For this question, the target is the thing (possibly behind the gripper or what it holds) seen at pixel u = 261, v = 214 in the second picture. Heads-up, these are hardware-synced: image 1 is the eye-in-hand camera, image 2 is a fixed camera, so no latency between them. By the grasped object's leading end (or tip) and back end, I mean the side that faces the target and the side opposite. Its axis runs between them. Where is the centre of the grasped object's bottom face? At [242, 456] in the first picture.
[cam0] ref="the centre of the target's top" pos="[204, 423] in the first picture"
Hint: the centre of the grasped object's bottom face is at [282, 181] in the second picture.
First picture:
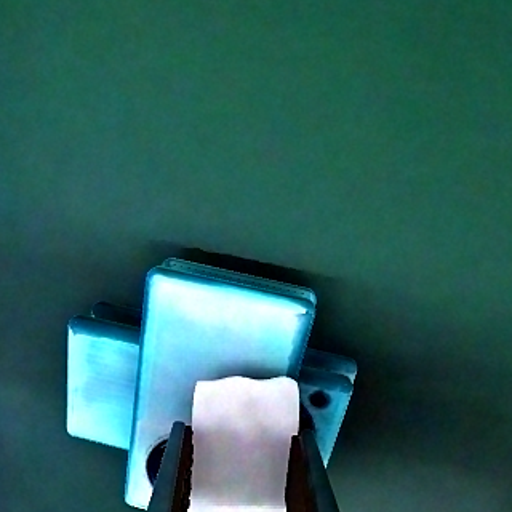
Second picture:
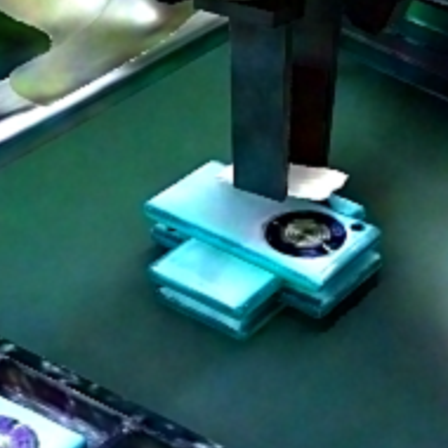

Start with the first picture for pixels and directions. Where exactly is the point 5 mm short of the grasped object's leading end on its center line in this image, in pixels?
[242, 465]
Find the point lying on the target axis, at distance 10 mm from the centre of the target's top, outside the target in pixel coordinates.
[198, 440]
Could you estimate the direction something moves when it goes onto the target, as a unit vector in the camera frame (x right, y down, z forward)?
[0.19, -0.41, 0.89]
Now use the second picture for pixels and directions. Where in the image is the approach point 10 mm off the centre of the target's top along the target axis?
[261, 196]
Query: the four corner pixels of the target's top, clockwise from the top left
[142, 202], [213, 157], [381, 226], [318, 281]
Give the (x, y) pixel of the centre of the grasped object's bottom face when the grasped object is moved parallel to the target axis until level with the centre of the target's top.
[283, 201]
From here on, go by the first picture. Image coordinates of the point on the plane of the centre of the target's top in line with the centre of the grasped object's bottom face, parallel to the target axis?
[246, 436]
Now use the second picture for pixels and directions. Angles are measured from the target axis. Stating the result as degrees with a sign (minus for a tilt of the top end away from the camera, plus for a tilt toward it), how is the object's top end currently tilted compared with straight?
-11.1°
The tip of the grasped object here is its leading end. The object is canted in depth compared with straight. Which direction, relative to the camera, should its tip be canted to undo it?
Away from the camera
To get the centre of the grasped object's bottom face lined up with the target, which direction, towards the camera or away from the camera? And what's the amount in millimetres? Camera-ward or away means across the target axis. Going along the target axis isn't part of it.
Towards, 12 mm
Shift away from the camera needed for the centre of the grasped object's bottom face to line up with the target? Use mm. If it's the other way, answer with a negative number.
-12
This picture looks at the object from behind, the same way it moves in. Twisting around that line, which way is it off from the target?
Counterclockwise.
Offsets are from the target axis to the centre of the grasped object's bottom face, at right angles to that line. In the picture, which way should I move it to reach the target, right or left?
left
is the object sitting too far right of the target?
yes
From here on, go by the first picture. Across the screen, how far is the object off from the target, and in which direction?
16 mm to the right
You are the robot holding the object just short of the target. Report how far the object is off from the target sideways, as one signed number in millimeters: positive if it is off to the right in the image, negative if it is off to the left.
+16 mm
